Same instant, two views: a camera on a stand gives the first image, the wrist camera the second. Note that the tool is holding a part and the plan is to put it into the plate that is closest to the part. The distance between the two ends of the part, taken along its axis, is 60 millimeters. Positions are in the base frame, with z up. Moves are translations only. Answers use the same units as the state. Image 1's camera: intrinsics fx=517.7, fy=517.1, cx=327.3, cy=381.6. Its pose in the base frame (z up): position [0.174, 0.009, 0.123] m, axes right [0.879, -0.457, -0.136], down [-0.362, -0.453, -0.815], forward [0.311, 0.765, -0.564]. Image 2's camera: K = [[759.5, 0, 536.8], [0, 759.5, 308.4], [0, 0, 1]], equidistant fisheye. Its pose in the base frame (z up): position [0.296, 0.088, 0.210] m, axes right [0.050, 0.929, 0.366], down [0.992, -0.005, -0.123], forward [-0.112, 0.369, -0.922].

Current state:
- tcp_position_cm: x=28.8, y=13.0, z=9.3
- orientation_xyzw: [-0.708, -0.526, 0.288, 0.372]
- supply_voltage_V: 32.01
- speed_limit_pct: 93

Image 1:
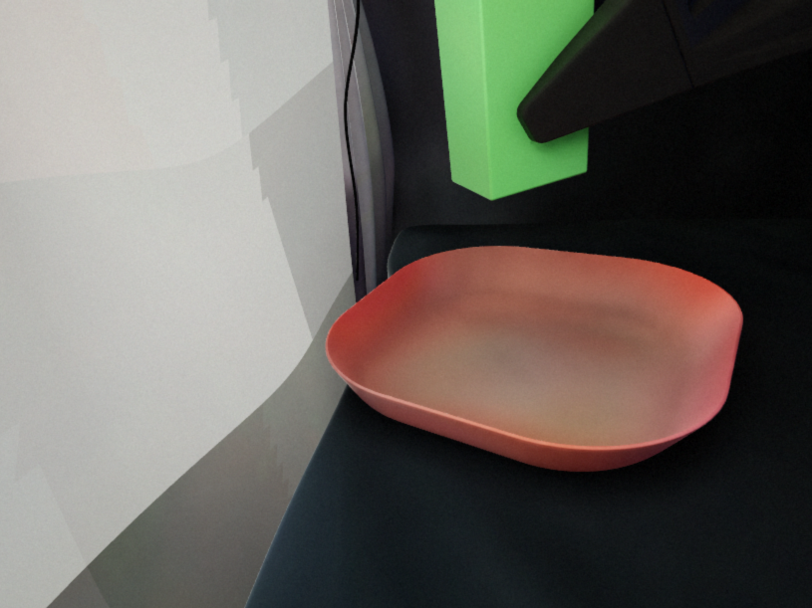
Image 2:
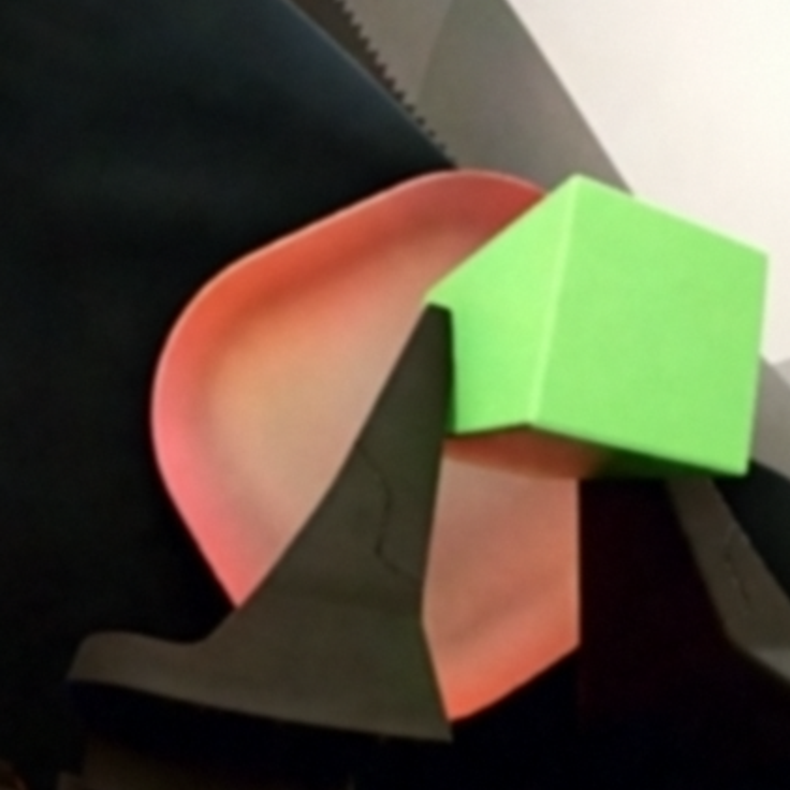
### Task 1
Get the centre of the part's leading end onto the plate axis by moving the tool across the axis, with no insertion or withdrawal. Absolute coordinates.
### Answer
x=30.3, y=13.8, z=9.3
